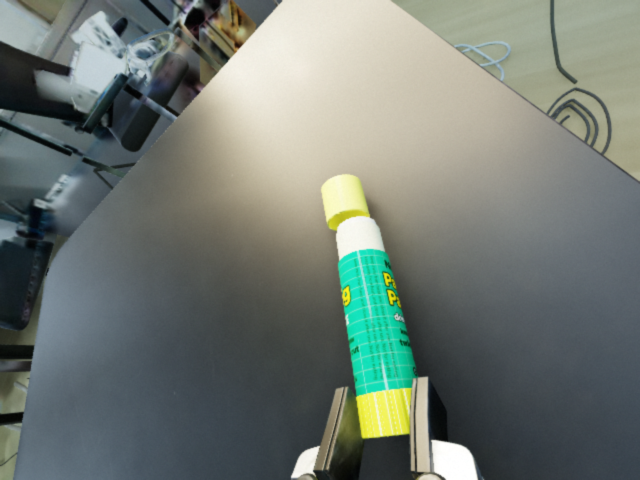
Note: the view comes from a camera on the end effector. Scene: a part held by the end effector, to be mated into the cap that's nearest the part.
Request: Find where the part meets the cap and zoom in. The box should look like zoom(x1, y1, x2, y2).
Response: zoom(190, 140, 500, 450)
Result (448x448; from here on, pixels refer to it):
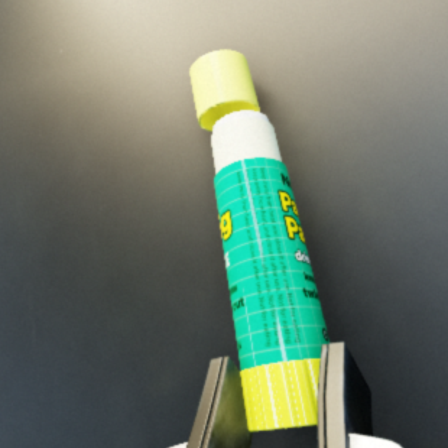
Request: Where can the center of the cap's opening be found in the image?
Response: (229, 117)
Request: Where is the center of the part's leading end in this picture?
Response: (240, 126)
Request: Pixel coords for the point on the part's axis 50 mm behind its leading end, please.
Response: (261, 236)
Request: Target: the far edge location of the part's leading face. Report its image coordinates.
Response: (243, 141)
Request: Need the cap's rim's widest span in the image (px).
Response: 57 px
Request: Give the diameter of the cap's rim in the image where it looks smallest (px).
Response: 27 px
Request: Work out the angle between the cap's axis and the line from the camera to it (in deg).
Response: 61.3°
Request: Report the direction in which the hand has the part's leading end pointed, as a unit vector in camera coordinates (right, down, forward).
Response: [-0.09, -0.84, 0.54]
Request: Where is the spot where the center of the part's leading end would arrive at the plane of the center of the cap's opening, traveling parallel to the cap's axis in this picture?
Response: (233, 97)
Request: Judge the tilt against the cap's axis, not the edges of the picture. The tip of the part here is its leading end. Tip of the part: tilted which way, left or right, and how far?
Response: 1.7° to the right
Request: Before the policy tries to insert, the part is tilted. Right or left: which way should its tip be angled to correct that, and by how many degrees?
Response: Left, 1.7 degrees
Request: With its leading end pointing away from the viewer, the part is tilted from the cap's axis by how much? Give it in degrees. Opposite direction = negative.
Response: 6.8
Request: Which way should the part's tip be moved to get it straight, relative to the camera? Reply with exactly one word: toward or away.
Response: toward
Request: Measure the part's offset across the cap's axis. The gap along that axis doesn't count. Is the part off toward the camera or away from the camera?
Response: toward the camera
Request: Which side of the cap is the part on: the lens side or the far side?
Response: the lens side
